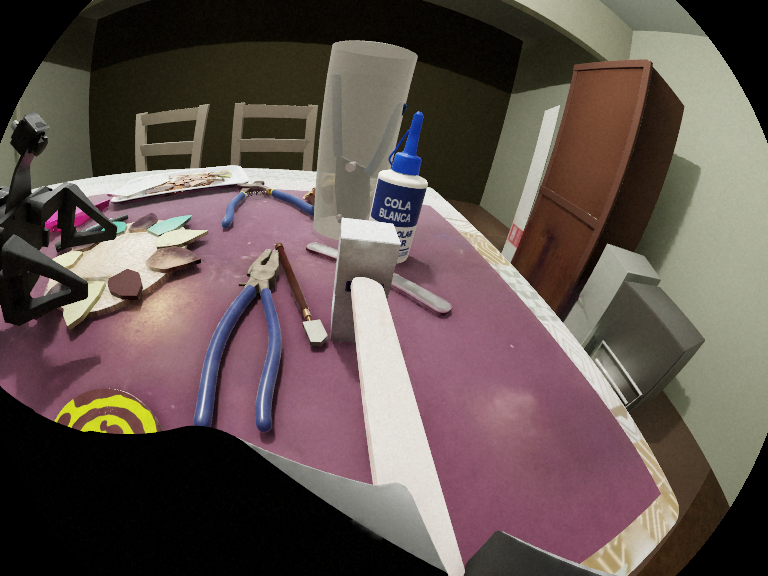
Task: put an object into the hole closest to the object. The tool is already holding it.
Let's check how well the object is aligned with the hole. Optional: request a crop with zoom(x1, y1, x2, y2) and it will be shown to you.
zoom(280, 200, 460, 380)
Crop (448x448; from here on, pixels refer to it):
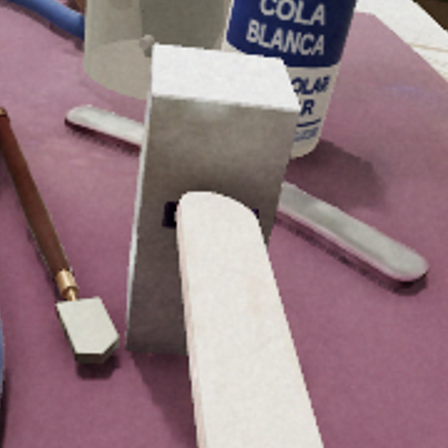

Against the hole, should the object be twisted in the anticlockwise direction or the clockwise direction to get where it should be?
anticlockwise

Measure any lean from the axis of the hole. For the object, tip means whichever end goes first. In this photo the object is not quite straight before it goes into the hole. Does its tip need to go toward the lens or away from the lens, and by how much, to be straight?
Toward the lens, 6°

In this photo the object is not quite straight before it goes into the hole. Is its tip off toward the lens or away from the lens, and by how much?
Away from the lens, 6°

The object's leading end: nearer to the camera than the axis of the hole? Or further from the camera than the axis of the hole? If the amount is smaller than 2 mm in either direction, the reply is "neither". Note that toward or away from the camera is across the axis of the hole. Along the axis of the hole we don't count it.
Nearer

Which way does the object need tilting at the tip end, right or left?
Right

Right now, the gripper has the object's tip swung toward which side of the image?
Left

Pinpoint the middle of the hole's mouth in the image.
(210, 218)

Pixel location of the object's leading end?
(213, 200)

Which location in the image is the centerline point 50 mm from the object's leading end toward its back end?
(237, 323)

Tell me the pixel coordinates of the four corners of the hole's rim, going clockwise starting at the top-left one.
(168, 202), (256, 210), (250, 233), (165, 226)

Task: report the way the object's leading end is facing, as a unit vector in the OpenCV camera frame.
[-0.14, -0.49, 0.86]

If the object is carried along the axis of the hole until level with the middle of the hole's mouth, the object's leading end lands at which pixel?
(211, 180)

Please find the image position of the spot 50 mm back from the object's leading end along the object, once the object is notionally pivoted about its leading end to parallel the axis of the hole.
(231, 344)

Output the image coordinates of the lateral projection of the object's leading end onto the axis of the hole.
(213, 239)
